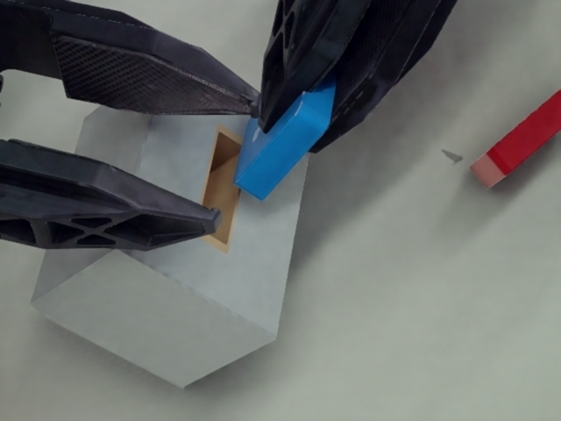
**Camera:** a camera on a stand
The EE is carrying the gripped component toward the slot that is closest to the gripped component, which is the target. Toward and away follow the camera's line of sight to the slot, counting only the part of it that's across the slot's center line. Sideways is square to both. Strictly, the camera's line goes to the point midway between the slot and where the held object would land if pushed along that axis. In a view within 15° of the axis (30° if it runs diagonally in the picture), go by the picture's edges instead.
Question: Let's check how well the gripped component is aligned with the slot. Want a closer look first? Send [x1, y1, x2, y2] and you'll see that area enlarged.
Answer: [90, 10, 370, 290]
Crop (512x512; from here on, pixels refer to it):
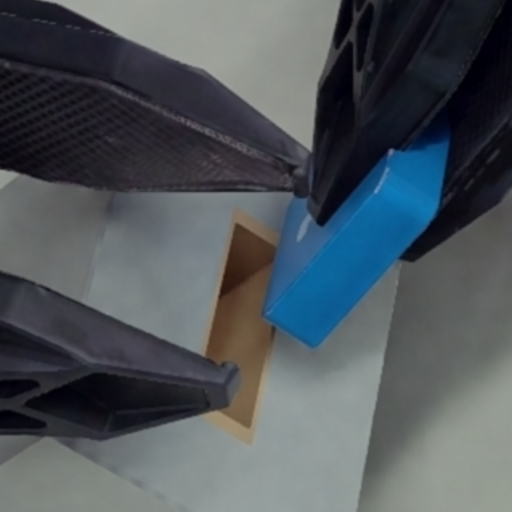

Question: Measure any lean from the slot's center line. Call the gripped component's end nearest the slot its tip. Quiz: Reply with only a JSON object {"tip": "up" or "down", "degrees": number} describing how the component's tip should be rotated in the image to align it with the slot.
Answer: {"tip": "up", "degrees": 13}

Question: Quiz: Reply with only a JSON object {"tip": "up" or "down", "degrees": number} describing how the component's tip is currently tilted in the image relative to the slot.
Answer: {"tip": "down", "degrees": 13}

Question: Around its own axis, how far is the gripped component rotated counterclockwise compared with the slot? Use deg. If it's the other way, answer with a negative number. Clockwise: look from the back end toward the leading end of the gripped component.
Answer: -9

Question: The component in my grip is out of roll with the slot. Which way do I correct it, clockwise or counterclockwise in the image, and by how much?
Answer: Counterclockwise, by 9°.

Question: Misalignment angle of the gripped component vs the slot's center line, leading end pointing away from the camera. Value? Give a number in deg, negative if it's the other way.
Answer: -9

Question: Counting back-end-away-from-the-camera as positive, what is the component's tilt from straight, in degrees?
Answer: 9 degrees

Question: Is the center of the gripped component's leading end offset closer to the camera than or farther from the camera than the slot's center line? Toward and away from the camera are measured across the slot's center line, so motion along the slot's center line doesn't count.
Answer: Farther

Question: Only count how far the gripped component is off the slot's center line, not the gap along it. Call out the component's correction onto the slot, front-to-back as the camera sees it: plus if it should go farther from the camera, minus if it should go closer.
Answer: -11.5 mm
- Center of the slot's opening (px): [242, 323]
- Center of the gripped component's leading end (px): [298, 276]
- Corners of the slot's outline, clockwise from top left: [235, 221], [287, 254], [250, 429], [195, 397]
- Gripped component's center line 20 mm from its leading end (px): [375, 190]
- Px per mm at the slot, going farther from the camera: 4.7
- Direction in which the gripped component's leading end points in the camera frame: [-0.57, 0.61, 0.55]
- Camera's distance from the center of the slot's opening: 42.2 cm
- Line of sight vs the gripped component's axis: 57 deg
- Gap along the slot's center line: 3.9 mm
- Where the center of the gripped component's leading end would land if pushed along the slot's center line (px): [282, 287]
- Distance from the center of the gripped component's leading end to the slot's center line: 11.6 mm
